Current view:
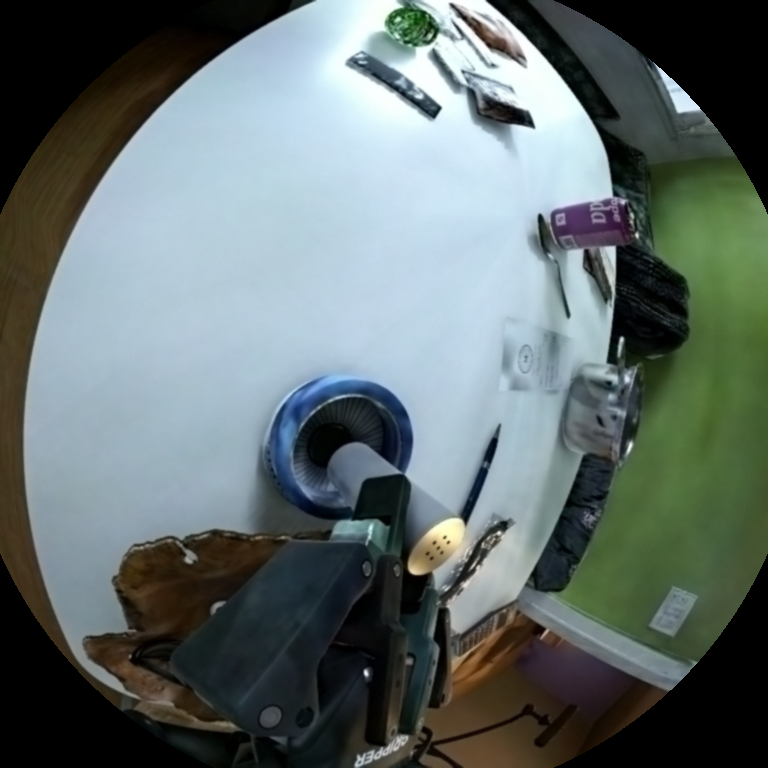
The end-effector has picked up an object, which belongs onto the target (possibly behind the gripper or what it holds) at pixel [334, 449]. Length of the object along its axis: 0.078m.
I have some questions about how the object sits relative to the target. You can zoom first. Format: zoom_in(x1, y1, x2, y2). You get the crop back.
zoom_in(240, 400, 460, 620)
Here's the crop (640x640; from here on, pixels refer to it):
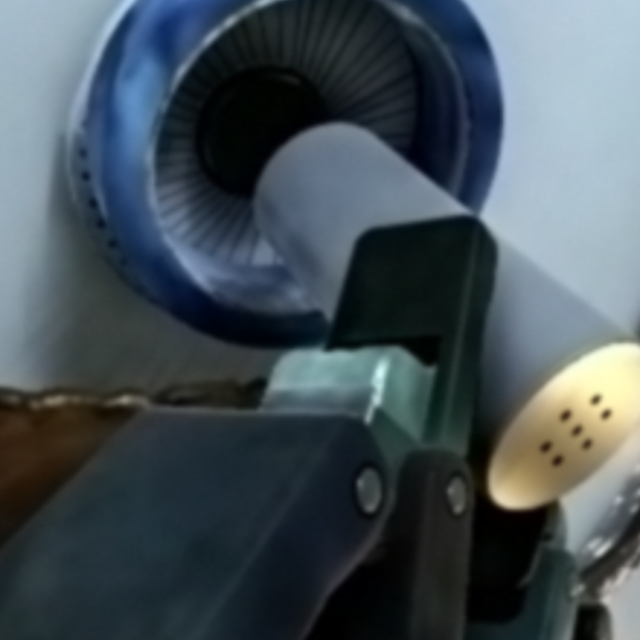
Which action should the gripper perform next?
Swing the object's rear end 5° toward the top of the picture, pivoting on its leading end. Shift the object 2.5 mm left and 3.4 mm toward the top of the picture. Then guide it straight on.
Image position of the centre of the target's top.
(273, 143)
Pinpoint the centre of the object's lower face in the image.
(324, 193)
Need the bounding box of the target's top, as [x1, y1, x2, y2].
[211, 81, 332, 202]
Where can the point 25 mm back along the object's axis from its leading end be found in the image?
(385, 253)
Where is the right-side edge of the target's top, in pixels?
(333, 132)
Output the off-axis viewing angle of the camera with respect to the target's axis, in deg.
29°
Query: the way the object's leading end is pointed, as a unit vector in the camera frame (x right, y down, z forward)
[-0.53, -0.22, 0.82]
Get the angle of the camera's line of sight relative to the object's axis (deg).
39°
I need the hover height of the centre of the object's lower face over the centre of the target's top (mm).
22.7 mm
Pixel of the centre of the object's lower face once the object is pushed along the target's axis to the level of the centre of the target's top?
(284, 155)
